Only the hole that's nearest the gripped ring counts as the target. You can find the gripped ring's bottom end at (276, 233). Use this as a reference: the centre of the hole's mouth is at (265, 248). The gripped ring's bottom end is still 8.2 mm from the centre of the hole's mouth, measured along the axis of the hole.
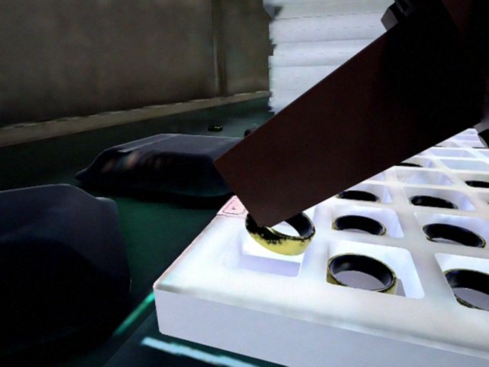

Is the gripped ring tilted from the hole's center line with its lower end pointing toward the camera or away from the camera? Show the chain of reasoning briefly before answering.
Lower end at (276, 233)
10 mm back along its center line: (287, 210)
If it were straight, that would be at (276, 206)
The difference has a component of 1.2 px toward the camera
At about 1.21 px/mm, that's 1.2 / 1.21 = 1.0 mm
Its top leans asin(1.0 / 10) = 6° that way, so its lower end points away from the camera
Answer: away
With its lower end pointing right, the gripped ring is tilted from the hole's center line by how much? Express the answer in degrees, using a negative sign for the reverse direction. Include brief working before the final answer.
Lower end at (276, 233)
10 mm back along its center line: (287, 210)
If it were straight, that would be at (276, 206)
The difference has a component of 10.7 px right
At about 3.0 px/mm, that's 10.7 / 3.0 = 3.6 mm
Its top leans asin(3.6 / 10) = 21° that way, so its lower end points left
Answer: -21
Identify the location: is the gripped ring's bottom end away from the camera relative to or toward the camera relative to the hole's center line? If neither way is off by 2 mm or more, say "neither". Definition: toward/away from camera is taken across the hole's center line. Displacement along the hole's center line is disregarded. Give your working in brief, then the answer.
Lower end at (276, 233), hole at (265, 248)
Gap along the axis ≈ 8.2 mm
Pushed straight in, it lands at (275, 253)
Its miss has a component of 4.2 px toward the camera
Scale that way ≈ 1.49 px/mm
Offset = 4.2 / 1.49 = 2.8 mm
Answer: toward
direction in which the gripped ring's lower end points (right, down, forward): [-0.33, 0.84, 0.43]
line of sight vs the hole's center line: 59 deg
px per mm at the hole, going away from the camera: 1.5
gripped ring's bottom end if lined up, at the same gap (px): (265, 229)
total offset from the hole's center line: 4.6 mm
